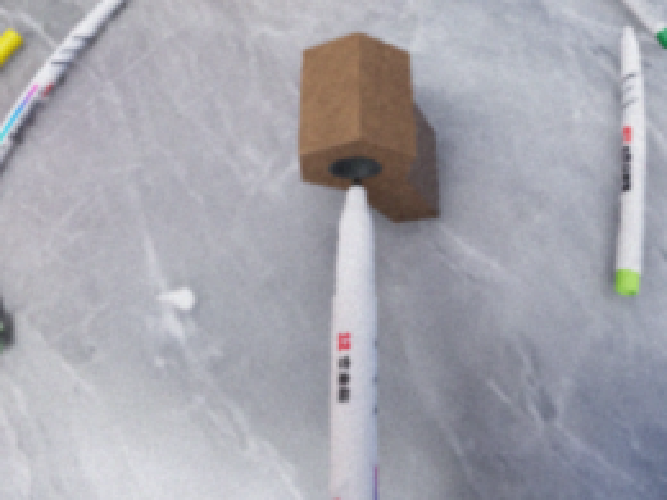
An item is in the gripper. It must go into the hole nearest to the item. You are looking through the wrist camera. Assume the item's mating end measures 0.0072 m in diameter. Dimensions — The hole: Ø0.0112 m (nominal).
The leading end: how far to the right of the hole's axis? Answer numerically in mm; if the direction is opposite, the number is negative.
0.4

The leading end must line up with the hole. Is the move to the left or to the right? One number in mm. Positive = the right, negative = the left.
-0.4

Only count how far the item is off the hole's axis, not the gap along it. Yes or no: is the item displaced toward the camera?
No

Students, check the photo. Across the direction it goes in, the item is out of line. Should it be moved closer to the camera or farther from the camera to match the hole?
Closer

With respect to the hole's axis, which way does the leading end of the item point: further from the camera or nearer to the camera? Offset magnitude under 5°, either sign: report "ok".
Further

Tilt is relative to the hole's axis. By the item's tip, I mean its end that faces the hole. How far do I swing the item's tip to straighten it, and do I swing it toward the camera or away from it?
11°, toward the camera

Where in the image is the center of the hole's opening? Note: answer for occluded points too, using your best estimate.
[355, 168]

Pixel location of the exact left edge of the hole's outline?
[332, 169]

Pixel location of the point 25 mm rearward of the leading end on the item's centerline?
[355, 265]

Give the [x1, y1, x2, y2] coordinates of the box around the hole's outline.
[332, 159, 378, 177]

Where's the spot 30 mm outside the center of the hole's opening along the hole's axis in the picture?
[357, 283]

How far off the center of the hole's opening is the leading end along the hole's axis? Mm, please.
1.4 mm

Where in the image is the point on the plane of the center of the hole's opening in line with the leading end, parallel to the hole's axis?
[356, 173]

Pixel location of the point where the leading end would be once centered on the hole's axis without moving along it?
[355, 173]

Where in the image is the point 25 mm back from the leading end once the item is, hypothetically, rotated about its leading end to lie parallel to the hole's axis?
[358, 271]

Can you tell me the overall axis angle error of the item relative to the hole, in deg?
11
